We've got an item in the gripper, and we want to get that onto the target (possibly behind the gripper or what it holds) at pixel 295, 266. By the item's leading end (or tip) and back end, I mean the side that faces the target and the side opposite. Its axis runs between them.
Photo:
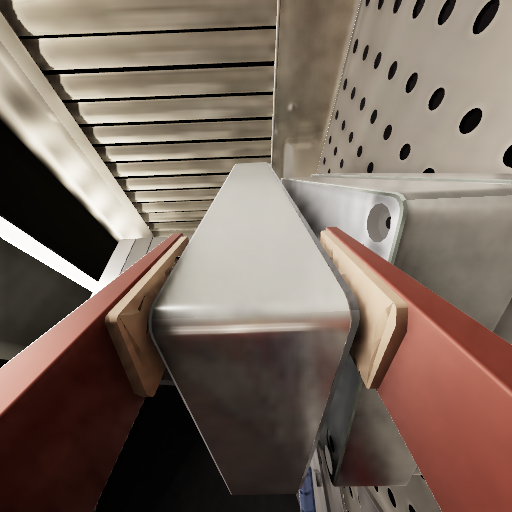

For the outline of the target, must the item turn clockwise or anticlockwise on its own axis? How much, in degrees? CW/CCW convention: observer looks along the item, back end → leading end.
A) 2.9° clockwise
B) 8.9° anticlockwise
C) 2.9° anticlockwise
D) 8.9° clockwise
B
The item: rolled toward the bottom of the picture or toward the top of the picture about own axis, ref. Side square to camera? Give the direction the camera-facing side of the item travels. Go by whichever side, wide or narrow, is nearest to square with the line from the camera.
down
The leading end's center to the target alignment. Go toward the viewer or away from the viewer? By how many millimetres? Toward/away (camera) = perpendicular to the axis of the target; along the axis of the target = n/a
Can't tell exactly from this view: somewhere between 3 mm toward and 19 mm away. I'd look again from closer, or from another side.
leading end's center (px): (279, 269)
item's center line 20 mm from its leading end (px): (258, 270)
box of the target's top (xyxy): [279, 177, 408, 491]
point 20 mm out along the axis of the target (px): (275, 266)
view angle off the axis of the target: 79.0°
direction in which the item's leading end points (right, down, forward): [1.00, -0.05, -0.01]
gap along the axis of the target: 17 mm
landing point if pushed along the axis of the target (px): (297, 268)
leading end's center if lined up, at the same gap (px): (278, 266)
